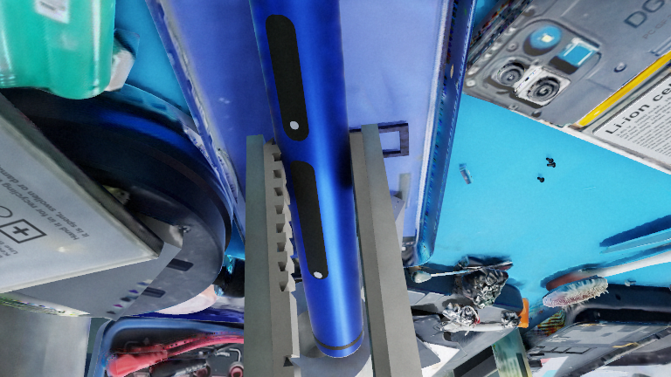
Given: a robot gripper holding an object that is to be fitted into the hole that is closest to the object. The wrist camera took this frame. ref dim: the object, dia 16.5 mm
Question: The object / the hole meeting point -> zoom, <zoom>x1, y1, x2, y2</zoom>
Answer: <zoom>250, 177, 450, 377</zoom>
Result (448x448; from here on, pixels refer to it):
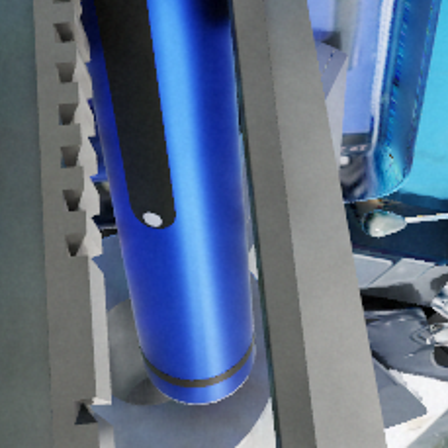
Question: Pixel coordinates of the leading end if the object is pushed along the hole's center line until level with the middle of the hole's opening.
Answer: [201, 369]
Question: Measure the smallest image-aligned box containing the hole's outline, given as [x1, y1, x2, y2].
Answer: [91, 294, 204, 405]
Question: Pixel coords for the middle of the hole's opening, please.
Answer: [147, 348]
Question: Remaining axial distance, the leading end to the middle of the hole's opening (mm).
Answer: 4.2 mm
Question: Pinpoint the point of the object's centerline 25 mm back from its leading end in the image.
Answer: [185, 253]
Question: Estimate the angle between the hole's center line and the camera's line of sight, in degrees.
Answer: 21
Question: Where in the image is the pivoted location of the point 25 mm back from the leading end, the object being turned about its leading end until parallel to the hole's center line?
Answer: [188, 291]
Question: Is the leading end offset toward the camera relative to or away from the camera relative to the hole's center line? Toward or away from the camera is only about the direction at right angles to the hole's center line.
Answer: Toward
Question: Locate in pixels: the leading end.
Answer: [199, 359]
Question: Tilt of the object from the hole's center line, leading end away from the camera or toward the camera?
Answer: Toward
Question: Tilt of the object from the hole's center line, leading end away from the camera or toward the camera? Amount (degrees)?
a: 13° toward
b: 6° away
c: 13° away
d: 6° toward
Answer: a
